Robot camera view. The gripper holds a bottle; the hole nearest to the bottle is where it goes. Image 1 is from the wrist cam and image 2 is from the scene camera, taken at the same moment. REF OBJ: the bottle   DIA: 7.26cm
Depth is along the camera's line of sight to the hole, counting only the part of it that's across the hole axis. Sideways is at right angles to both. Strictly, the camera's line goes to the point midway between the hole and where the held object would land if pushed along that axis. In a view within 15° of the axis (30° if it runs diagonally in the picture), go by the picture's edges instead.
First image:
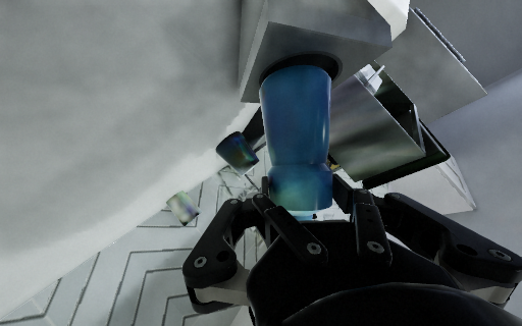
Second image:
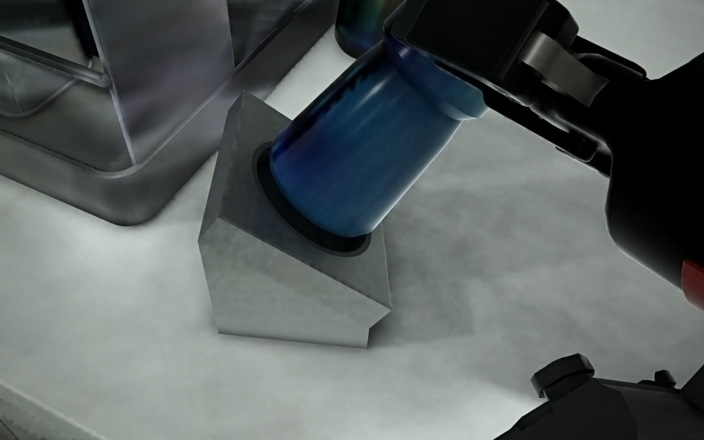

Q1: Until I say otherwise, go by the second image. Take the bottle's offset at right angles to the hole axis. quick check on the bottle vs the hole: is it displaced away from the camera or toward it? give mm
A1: away from the camera, 7 mm
